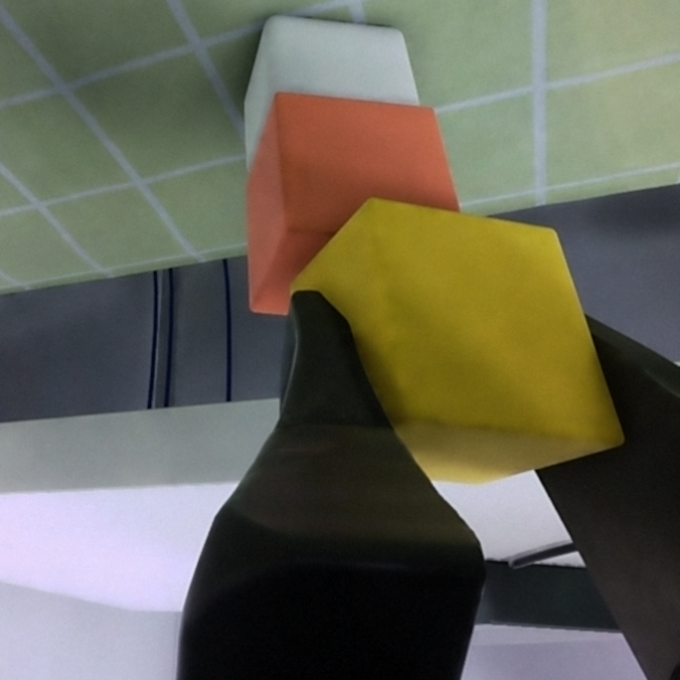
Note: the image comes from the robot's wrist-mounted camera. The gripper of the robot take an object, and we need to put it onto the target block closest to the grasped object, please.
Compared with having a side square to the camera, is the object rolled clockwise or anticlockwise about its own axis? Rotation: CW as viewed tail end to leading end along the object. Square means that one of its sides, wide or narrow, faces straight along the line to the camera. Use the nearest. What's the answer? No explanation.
Clockwise

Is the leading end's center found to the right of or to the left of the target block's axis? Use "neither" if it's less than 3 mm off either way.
Right

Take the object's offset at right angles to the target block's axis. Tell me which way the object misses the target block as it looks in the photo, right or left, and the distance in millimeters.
Right, 11.9 millimeters

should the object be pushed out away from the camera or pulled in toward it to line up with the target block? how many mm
pushed out away from the camera, 12.1 mm

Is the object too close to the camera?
Yes.

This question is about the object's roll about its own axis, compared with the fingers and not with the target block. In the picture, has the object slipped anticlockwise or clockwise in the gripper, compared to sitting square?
clockwise

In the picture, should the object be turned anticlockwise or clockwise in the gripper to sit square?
anticlockwise

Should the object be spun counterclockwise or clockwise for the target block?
Counterclockwise

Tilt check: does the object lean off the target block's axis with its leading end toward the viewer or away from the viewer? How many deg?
3° toward

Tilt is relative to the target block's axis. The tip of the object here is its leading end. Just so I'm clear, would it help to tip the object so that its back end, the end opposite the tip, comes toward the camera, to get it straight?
Yes

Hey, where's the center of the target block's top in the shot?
[350, 283]

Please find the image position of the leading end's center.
[410, 257]

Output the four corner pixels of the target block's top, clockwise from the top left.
[285, 229], [473, 247], [401, 327], [248, 314]

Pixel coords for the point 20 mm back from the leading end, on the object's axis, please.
[431, 363]

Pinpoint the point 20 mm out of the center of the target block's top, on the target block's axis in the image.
[362, 379]

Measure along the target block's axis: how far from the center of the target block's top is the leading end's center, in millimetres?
2.3 mm

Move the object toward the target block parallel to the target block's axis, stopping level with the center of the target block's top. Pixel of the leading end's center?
[408, 246]
